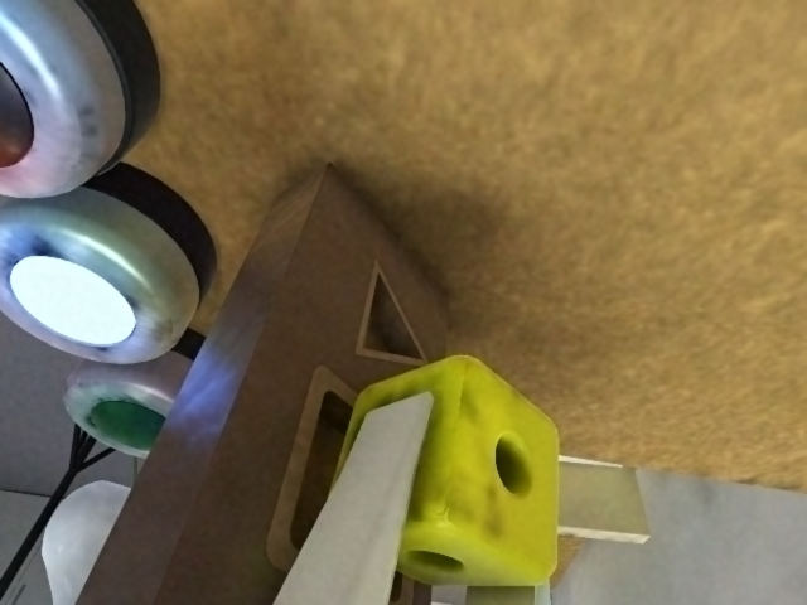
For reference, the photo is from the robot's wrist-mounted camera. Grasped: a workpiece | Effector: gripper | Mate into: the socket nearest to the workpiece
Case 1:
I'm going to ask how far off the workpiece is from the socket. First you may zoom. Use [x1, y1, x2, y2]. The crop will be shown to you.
[70, 165, 510, 605]
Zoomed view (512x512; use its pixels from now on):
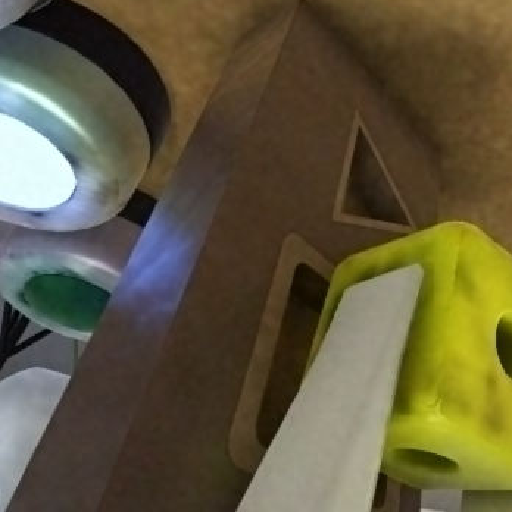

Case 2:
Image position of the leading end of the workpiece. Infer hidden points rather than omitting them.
[373, 372]

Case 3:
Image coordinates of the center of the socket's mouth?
[340, 381]

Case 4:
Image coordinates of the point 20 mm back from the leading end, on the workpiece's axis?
[449, 359]

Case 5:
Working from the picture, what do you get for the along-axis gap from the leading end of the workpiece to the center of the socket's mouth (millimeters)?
8.5

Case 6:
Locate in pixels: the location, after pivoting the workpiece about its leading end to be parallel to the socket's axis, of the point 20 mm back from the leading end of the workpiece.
[459, 350]

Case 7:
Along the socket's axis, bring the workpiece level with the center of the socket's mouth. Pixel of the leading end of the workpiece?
[340, 380]

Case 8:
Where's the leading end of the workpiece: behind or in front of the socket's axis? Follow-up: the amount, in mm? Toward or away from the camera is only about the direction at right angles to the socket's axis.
0.3 mm behind

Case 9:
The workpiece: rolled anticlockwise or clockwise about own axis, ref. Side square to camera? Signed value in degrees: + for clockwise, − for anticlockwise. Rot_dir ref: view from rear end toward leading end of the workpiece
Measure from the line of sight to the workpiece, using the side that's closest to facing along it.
29

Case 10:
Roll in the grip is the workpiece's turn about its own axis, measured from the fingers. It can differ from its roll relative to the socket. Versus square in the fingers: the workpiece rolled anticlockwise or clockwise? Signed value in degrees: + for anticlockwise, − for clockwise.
2

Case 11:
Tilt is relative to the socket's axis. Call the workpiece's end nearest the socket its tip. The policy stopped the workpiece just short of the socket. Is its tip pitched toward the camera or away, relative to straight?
Its tip is pitched away from the camera.

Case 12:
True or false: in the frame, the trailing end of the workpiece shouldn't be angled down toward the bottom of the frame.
True

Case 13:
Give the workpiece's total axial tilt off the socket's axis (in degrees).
11

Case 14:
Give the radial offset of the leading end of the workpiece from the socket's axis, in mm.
0.3
